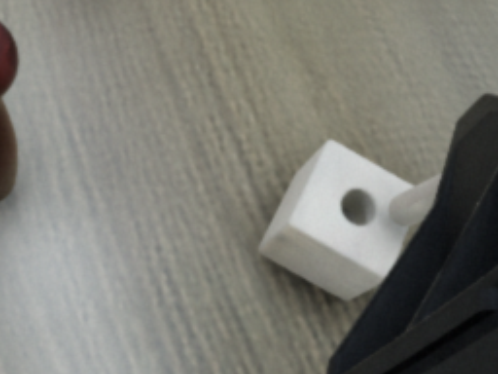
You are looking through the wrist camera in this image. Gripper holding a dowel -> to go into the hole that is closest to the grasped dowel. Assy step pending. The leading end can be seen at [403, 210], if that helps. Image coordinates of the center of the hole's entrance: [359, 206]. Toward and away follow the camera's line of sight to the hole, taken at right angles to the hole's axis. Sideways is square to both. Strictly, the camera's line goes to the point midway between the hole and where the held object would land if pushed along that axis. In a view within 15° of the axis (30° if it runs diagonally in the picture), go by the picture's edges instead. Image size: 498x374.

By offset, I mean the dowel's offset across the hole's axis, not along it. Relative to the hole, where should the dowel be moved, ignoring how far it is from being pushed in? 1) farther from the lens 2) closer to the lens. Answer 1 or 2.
2

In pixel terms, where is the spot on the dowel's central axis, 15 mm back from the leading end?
[430, 198]

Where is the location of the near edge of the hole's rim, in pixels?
[345, 216]

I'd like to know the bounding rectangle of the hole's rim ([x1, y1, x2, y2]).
[341, 188, 377, 225]

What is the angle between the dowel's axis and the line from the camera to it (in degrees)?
30°

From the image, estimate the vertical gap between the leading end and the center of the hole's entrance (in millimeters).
2.9 mm

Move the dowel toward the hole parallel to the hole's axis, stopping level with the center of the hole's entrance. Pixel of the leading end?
[398, 214]

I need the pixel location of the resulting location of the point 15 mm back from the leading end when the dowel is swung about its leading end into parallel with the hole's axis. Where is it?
[429, 191]
